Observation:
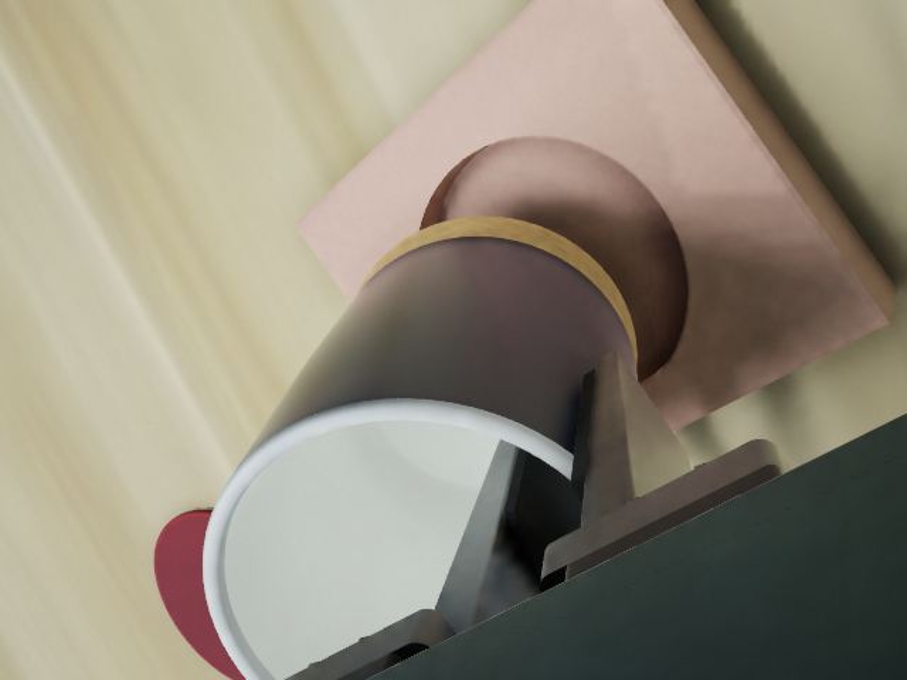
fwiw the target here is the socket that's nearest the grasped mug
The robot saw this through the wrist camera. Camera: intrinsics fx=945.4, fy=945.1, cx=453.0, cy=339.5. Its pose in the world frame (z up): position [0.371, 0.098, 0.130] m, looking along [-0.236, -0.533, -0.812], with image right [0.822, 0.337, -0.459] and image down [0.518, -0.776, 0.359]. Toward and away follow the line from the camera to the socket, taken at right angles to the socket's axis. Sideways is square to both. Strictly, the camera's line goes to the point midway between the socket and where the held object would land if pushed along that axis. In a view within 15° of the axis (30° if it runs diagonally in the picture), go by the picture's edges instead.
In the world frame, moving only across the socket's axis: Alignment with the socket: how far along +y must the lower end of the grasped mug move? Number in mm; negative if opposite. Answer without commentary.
18.3
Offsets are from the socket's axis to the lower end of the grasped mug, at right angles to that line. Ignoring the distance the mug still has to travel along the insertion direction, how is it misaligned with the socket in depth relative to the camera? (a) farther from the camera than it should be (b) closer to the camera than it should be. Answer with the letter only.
a
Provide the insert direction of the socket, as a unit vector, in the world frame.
[0.00, 0.00, -1.00]
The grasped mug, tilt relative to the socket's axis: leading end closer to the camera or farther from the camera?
farther
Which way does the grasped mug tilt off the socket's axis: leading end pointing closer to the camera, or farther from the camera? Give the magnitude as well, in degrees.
farther, 13°
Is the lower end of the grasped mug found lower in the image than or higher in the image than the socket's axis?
lower
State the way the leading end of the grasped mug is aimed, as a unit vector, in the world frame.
[-0.30, -0.12, -0.94]
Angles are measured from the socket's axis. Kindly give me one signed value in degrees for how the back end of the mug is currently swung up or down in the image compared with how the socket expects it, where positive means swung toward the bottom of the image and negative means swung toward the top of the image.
+14°
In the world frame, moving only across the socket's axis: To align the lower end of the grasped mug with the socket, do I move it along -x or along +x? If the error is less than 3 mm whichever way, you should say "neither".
neither
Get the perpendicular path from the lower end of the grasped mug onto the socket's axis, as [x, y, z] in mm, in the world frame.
[0.9, 18.3, 0.0]
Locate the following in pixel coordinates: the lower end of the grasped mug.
[489, 355]
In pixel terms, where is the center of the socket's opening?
[543, 281]
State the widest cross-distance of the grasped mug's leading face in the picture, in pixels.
291 px
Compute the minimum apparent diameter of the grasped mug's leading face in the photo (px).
261 px
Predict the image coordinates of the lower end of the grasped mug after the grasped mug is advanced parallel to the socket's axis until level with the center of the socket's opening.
[515, 333]
